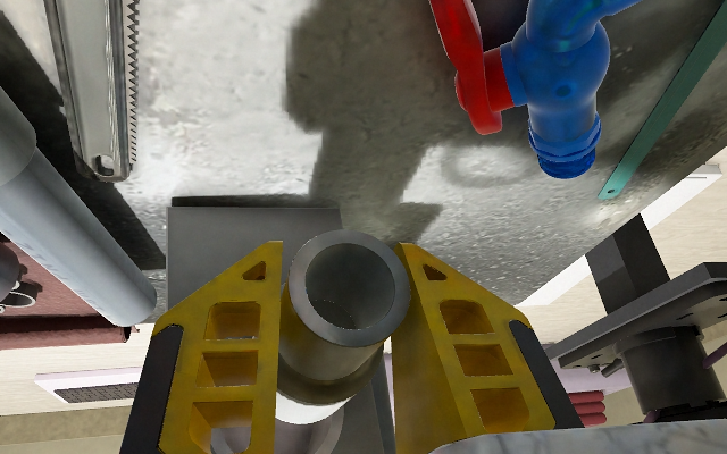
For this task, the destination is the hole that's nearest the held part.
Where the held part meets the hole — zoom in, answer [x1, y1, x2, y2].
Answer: [150, 184, 420, 454]
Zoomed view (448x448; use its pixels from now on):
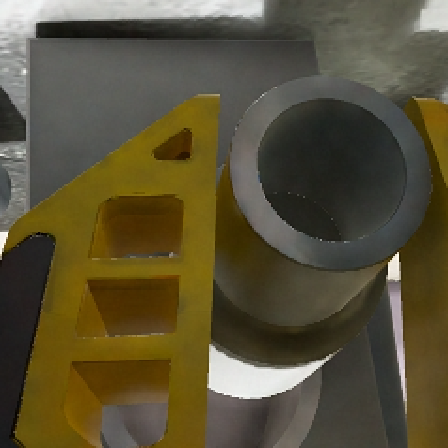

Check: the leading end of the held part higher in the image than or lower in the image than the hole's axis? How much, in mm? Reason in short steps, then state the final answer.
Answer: Leading end at (252, 304), hole at (211, 371)
Gap along the axis ≈ 2.1 mm
Pushed straight in, it lands at (250, 306)
Its miss has a component of 67.6 px toward the top of the picture
Scale that way ≈ 4.49 px/mm
Offset = 67.6 / 4.49 = 15.1 mm
Final answer: Higher, 15.1 mm

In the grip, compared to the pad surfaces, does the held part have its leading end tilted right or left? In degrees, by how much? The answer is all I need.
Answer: Left, 3°

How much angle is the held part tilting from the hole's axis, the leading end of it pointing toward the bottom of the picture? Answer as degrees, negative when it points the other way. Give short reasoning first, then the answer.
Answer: Leading end at (252, 304)
50 mm back along its center line: (290, 238)
If it were straight, that would be at (306, 231)
The difference has a component of 8.2 px toward the bottom of the picture
At about 5.27 px/mm, that's 8.2 / 5.27 = 1.6 mm
Its back end leans asin(1.6 / 50) = 2° that way, so its leading end points toward the top of the picture
Final answer: -2

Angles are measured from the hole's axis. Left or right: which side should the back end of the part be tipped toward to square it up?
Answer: Right

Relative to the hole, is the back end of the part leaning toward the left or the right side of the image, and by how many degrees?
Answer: Toward the left side, 3 degrees

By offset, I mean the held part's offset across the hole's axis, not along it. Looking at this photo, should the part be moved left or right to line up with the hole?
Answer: It should be moved left.

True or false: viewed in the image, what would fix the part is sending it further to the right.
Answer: False
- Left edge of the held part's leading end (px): (161, 297)
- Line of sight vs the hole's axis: 14°
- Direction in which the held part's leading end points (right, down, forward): [-0.24, 0.48, 0.84]
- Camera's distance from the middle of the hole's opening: 19.7 cm
